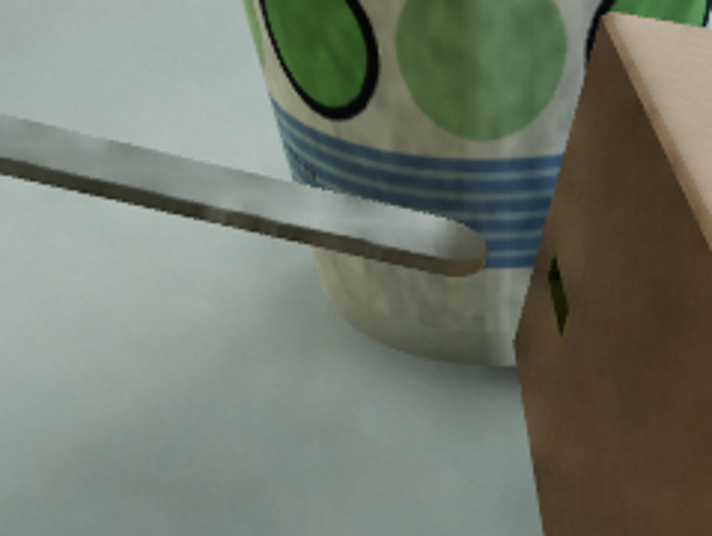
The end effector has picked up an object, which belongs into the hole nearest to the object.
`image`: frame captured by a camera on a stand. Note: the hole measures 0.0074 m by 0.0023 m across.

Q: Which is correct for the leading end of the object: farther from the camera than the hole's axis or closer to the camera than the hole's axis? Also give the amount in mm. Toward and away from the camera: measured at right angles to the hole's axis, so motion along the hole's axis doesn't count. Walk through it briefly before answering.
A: Leading end at (486, 255), hole at (557, 293)
Gap along the axis ≈ 6.3 mm
Pushed straight in, it lands at (576, 267)
Its miss has a component of 15.8 px closer to the camera
Scale that way ≈ 3.53 px/mm
Offset = 15.8 / 3.53 = 4.5 mm
Answer: closer, 4.5 mm
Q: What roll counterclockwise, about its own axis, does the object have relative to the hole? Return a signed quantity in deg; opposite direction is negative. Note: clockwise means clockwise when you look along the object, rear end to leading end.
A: 5
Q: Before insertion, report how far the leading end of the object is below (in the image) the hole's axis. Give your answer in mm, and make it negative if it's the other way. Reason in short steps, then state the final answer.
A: Leading end at (486, 255), hole at (557, 293)
Gap along the axis ≈ 6.3 mm
Pushed straight in, it lands at (576, 267)
Its miss has a component of 28.2 px up in the image
Scale that way ≈ 14.28 px/mm
Offset = 28.2 / 14.28 = 2.0 mm
Answer: -2.0
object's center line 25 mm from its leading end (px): (112, 168)
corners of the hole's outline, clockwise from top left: (554, 252), (568, 311), (560, 338), (547, 277)
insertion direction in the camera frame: [0.98, 0.14, 0.16]
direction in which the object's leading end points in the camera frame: [0.96, 0.23, 0.13]
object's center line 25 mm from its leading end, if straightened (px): (102, 205)
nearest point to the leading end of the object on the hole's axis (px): (471, 282)
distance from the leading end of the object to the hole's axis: 4.9 mm
